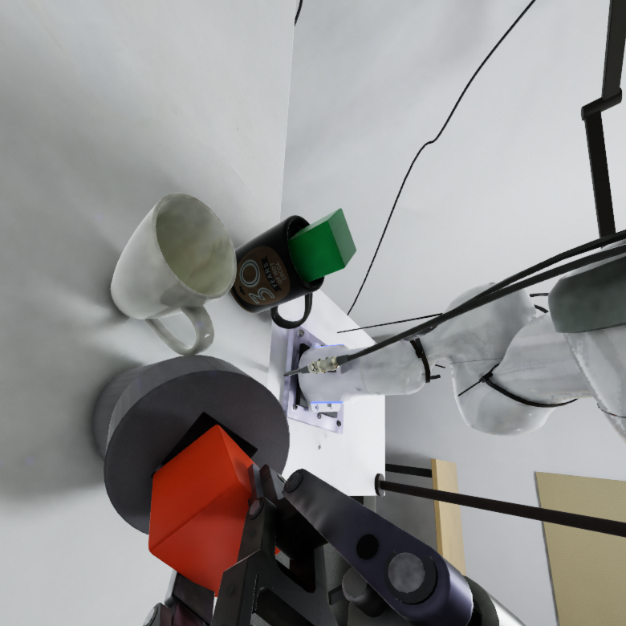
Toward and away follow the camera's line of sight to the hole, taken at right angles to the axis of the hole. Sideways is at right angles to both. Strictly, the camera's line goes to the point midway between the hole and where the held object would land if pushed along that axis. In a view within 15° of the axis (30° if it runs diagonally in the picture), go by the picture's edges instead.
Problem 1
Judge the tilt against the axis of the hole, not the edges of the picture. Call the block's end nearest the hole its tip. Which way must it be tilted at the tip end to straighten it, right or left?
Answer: left
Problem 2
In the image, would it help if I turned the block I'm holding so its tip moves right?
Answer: No
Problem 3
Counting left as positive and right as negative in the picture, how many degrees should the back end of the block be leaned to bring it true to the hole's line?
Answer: -8.0°
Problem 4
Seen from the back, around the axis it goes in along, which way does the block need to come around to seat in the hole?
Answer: Counterclockwise
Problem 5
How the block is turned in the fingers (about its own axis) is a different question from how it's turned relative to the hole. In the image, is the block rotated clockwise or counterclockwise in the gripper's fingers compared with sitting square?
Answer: clockwise
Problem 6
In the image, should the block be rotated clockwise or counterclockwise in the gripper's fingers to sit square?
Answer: counterclockwise
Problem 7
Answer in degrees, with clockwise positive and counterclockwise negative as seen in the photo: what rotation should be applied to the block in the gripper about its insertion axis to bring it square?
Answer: -10.7°
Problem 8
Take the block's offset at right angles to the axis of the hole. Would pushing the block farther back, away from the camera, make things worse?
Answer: Yes
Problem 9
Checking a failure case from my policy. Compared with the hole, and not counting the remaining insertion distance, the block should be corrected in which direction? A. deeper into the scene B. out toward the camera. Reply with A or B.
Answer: B
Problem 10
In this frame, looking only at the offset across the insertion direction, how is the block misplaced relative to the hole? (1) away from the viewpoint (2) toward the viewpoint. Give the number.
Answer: 1
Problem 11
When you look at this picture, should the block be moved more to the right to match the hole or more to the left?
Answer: right
